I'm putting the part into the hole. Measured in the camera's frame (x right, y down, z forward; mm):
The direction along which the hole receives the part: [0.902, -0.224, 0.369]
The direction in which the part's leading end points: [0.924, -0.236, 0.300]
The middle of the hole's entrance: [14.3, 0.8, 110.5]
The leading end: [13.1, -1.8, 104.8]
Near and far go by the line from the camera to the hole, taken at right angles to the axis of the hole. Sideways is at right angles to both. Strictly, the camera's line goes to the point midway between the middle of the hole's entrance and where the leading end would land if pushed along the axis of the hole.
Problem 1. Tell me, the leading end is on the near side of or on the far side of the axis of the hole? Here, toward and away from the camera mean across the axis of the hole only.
Near side
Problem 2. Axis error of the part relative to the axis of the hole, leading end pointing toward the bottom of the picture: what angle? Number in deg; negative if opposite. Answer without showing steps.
-0.2
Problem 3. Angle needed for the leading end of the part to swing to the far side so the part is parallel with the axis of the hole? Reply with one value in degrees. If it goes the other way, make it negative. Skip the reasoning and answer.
+4.2
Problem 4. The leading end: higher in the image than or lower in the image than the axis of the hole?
Higher
